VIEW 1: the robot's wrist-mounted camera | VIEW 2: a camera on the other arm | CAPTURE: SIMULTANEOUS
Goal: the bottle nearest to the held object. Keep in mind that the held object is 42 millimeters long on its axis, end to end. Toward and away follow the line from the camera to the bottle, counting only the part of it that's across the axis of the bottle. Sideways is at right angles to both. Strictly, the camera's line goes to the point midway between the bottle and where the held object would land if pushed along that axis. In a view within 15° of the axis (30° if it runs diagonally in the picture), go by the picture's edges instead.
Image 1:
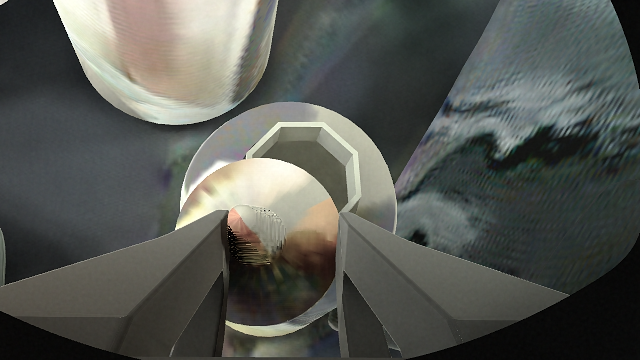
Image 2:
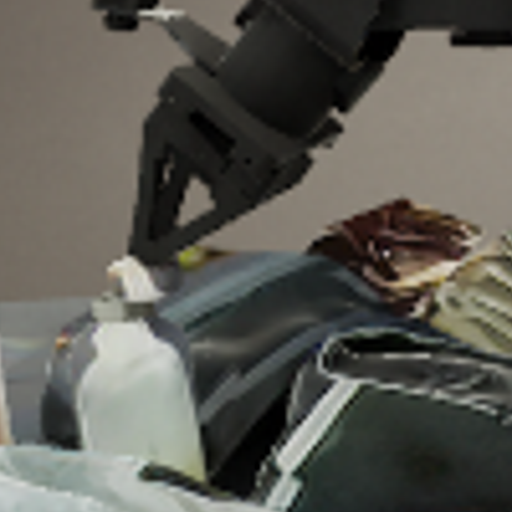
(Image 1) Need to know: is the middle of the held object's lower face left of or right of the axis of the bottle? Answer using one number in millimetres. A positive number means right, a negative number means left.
-2
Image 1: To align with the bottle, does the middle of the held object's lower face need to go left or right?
right
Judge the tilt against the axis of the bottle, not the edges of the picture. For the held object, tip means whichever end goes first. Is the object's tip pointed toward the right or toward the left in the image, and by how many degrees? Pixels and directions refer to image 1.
Toward the right, 8°
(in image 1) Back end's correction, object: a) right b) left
a
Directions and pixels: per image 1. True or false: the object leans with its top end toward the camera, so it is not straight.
True
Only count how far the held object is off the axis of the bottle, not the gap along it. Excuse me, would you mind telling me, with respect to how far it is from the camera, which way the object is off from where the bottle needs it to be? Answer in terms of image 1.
Too near the camera
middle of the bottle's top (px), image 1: (304, 174)
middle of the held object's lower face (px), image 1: (264, 246)
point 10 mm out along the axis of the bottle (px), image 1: (309, 162)
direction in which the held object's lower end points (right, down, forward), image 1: [0.01, 0.23, 0.97]
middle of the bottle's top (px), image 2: (122, 296)
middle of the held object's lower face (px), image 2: (147, 289)
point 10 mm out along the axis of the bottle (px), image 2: (121, 277)
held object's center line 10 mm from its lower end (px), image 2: (145, 270)
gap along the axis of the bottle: 5 mm
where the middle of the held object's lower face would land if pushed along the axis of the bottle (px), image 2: (148, 298)
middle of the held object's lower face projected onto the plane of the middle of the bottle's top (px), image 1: (262, 250)
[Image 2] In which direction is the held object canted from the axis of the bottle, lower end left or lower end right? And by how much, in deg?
1° right
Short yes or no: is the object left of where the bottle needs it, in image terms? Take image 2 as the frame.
No
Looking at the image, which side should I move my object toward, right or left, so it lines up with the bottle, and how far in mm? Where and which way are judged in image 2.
Left, 13 mm
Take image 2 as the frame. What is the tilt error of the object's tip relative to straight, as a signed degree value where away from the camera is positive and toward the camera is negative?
+11°
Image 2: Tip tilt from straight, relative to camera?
11° away from the camera.
